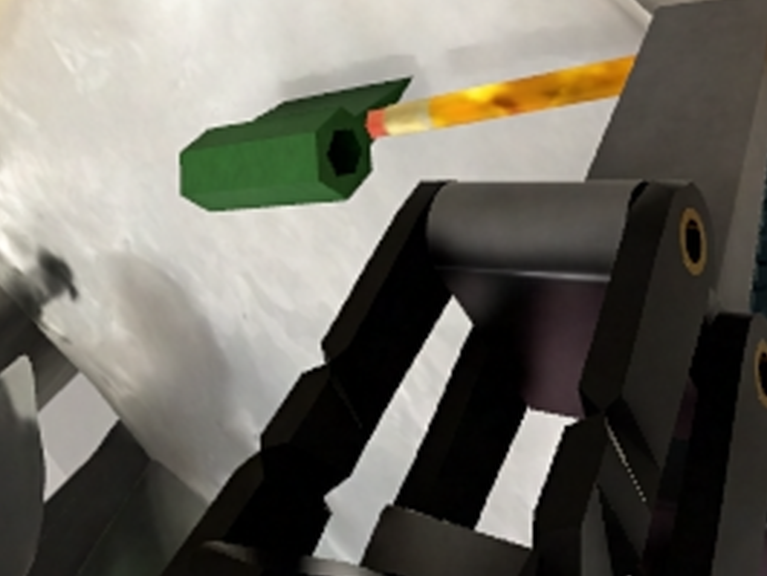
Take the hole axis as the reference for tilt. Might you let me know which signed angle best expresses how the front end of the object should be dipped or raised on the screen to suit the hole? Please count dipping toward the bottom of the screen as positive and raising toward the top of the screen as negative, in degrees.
-2°

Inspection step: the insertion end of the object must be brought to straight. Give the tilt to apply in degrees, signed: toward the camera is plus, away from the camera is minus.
-6°

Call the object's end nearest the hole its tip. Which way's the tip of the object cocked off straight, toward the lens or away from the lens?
Toward

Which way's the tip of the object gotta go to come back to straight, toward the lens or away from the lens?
Away

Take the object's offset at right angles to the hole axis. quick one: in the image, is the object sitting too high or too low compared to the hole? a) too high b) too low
a

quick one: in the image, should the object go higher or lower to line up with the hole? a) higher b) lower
b
